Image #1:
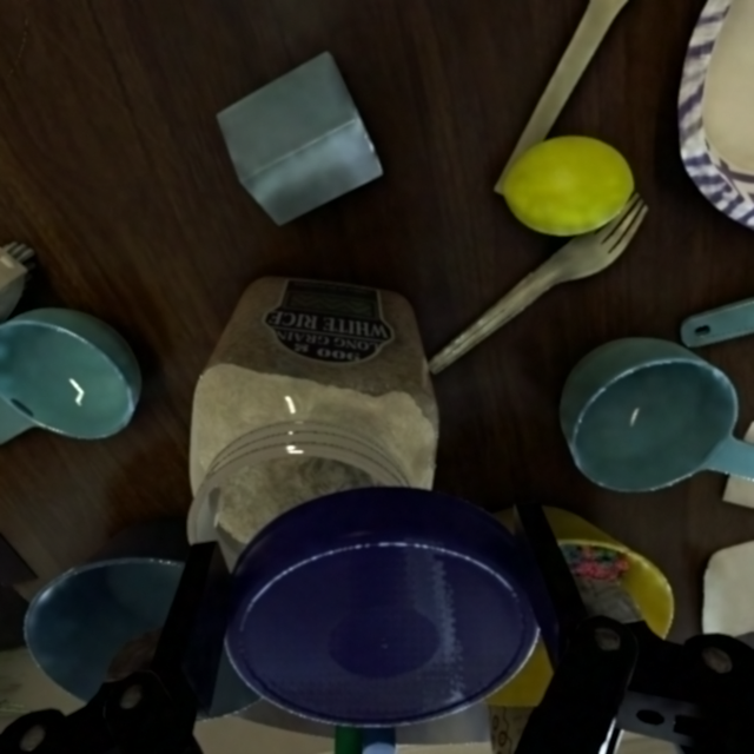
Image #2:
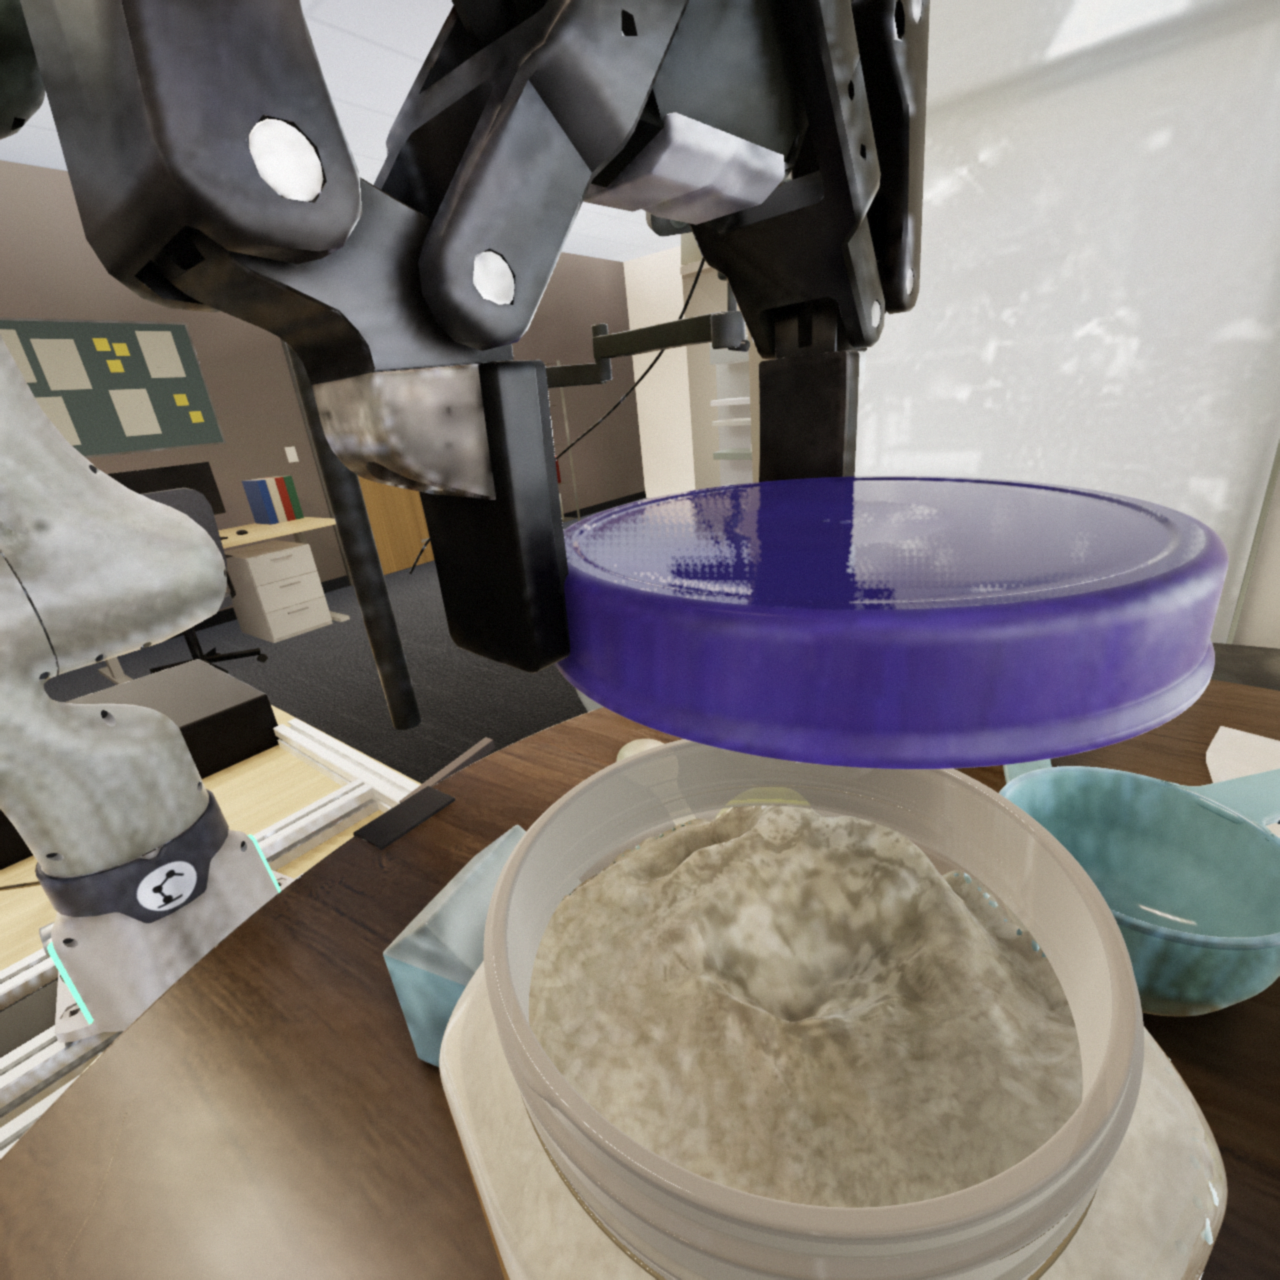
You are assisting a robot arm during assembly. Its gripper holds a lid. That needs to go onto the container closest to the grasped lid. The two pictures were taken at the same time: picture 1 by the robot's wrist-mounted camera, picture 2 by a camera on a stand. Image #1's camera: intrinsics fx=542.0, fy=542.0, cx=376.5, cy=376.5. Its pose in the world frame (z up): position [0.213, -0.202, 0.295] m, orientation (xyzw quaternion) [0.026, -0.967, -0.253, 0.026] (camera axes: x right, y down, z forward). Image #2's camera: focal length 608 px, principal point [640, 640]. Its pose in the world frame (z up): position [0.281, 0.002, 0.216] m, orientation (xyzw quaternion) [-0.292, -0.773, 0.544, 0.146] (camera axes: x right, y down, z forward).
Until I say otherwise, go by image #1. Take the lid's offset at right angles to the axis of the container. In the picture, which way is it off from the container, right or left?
right
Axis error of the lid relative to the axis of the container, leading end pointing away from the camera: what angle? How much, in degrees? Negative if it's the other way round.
-0.7
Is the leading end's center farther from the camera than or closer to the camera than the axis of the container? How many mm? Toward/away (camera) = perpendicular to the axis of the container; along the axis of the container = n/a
9.9 mm closer
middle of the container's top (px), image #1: [305, 544]
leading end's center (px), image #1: [381, 599]
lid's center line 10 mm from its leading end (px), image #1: [382, 627]
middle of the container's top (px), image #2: [776, 868]
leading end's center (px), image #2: [831, 608]
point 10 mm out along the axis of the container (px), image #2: [775, 814]
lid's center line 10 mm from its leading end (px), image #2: [833, 550]
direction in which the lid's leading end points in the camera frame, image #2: [0.08, 0.92, 0.37]
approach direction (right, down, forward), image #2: [0.09, 0.93, 0.36]
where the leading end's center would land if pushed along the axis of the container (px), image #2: [827, 770]
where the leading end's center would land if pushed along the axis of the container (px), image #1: [377, 525]
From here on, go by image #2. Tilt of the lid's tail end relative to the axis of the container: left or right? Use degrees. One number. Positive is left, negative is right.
-0.7
